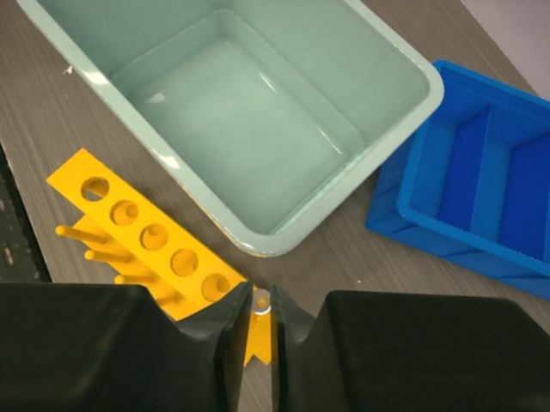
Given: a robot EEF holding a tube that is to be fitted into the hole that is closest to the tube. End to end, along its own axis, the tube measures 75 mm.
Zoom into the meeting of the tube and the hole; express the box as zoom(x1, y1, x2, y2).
zoom(210, 250, 320, 360)
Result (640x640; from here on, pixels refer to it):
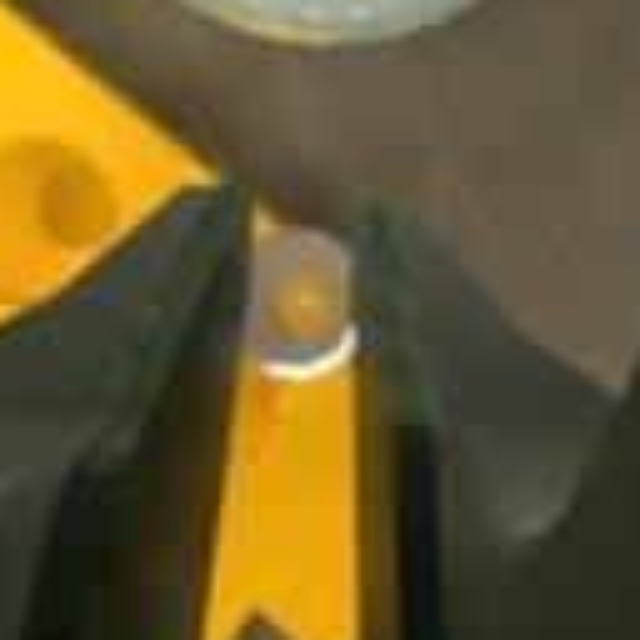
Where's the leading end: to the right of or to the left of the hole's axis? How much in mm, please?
right, 11.0 mm
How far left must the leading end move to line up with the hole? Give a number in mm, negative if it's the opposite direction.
11.0
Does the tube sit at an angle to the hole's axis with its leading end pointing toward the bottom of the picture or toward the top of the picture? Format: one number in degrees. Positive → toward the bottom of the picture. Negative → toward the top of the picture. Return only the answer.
5
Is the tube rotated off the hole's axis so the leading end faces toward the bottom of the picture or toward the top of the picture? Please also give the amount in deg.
down, 5 degrees
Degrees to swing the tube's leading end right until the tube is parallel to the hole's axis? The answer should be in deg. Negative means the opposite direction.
-4
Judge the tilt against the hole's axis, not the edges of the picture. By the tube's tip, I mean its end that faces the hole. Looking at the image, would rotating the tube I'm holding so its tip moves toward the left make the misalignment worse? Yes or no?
No
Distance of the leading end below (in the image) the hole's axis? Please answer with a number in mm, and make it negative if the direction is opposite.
-9.3
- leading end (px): (307, 304)
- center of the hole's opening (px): (219, 373)
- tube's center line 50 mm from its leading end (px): (300, 302)
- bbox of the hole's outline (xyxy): [136, 286, 301, 461]
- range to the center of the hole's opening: 22.6 cm
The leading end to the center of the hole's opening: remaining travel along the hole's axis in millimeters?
Hard to tell when looking along the axis: roughly 0 to 20 mm. A side view would help.
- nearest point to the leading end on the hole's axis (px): (220, 382)
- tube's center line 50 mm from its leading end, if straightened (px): (338, 348)
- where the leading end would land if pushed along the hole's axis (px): (303, 298)
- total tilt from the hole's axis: 7 degrees
